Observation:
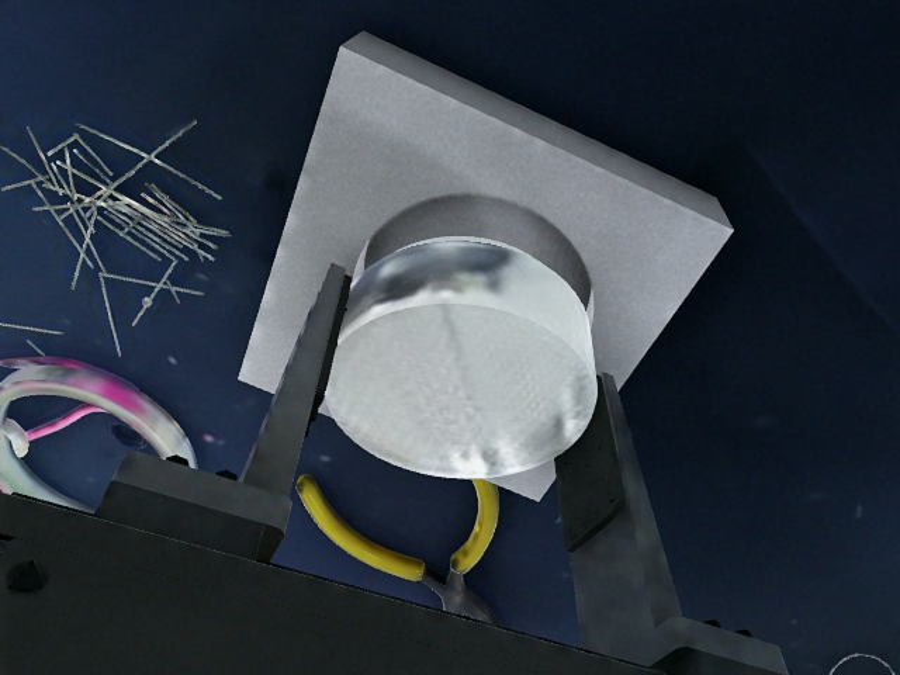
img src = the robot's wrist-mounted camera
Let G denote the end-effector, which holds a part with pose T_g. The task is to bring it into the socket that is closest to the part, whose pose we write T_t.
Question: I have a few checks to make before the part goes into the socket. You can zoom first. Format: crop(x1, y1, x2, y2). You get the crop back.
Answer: crop(250, 30, 690, 470)
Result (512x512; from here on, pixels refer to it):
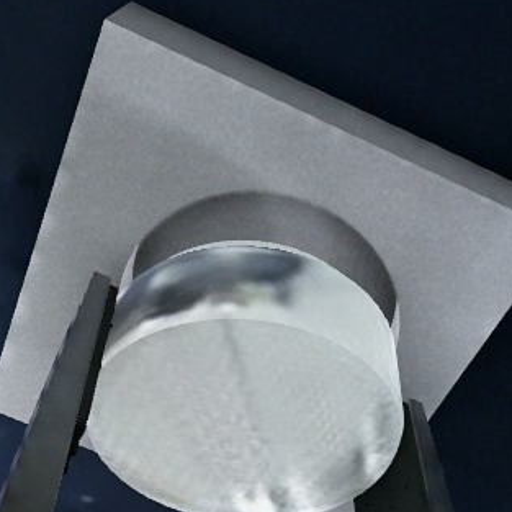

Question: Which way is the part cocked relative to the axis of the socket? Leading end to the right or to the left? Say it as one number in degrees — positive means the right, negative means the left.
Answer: -6

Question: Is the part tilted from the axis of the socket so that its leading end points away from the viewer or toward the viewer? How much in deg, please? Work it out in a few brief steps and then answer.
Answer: Leading end at [247, 341]
30 mm back along its center line: [239, 435]
If it were straight, that would be at [231, 411]
The difference has a component of 23.6 px away from the viewer
At about 3.65 px/mm, that's 23.6 / 3.65 = 6.5 mm
Its tail end leans asin(6.5 / 30) = 13° that way, so its leading end points toward the viewer
=> 13 degrees toward

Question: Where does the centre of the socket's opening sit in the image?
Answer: [255, 325]

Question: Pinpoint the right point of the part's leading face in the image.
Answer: [369, 359]

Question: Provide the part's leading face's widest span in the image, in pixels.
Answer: 252

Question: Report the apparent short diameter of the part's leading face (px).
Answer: 180

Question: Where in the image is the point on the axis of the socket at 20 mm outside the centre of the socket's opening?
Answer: [246, 367]

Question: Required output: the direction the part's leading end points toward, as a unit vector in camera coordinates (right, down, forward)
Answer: [0.07, -0.71, 0.70]

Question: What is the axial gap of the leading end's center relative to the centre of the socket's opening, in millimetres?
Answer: 8.1

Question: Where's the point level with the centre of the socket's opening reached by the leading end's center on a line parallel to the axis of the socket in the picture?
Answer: [250, 325]
